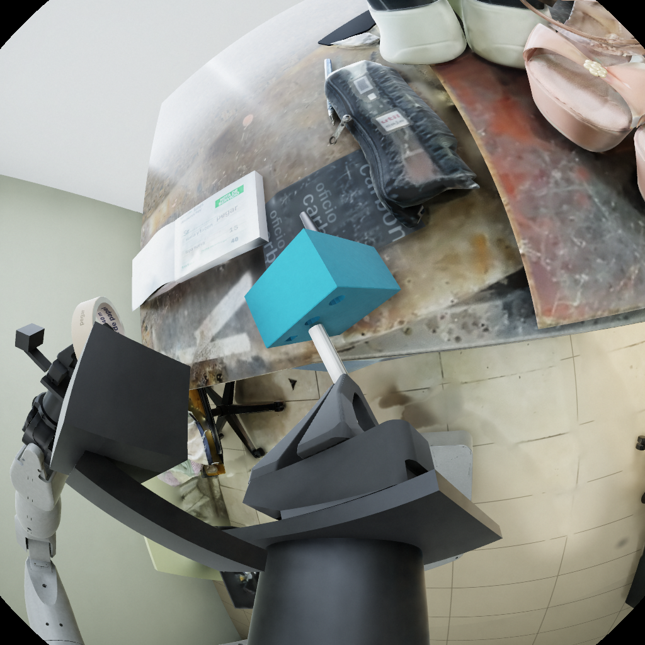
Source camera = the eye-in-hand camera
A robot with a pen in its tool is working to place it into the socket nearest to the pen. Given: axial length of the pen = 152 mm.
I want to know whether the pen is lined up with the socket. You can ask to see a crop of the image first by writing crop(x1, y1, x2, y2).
crop(260, 300, 360, 400)
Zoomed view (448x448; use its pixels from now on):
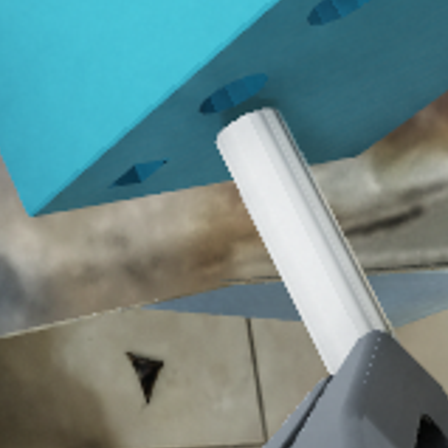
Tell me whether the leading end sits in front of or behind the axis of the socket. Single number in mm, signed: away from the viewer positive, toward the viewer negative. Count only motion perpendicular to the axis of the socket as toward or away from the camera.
1.8
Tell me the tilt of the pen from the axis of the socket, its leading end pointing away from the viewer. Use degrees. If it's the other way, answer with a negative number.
6
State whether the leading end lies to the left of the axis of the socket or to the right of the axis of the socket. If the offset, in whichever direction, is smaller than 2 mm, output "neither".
neither
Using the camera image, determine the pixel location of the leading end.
(248, 128)
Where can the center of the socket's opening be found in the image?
(233, 94)
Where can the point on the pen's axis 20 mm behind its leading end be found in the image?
(310, 250)
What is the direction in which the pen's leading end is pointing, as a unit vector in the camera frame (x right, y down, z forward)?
[-0.43, -0.82, 0.38]
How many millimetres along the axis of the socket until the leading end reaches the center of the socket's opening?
4.9 mm
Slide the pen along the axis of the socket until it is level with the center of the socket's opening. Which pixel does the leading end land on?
(233, 98)
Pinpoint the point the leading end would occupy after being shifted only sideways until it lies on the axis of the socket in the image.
(249, 124)
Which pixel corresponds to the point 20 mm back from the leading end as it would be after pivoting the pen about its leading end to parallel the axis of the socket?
(312, 253)
